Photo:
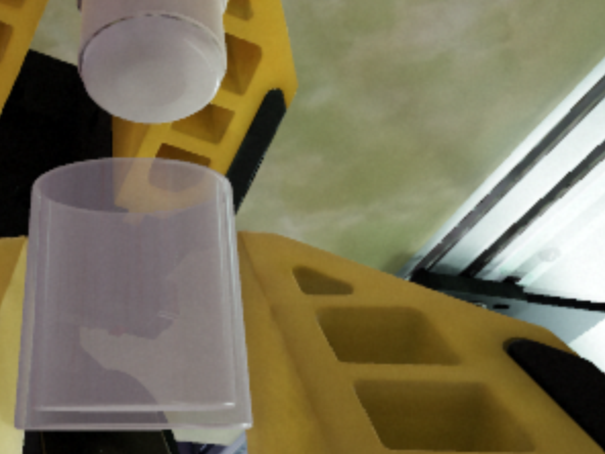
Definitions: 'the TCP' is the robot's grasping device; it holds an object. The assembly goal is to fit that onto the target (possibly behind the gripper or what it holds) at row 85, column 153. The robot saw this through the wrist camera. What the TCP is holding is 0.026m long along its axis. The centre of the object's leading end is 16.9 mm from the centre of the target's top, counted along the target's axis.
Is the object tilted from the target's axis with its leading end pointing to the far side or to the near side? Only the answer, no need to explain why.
near side
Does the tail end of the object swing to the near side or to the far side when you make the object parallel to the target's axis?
near side
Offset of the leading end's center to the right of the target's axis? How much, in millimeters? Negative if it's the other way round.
-3.2
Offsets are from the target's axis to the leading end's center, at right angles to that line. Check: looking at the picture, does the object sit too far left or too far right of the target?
Too far left
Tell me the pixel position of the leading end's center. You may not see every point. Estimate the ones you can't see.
[131, 188]
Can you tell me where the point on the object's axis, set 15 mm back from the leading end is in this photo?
[132, 316]
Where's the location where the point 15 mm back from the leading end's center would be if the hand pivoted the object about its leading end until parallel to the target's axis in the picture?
[131, 304]
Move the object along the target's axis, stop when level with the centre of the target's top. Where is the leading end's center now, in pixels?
[131, 88]
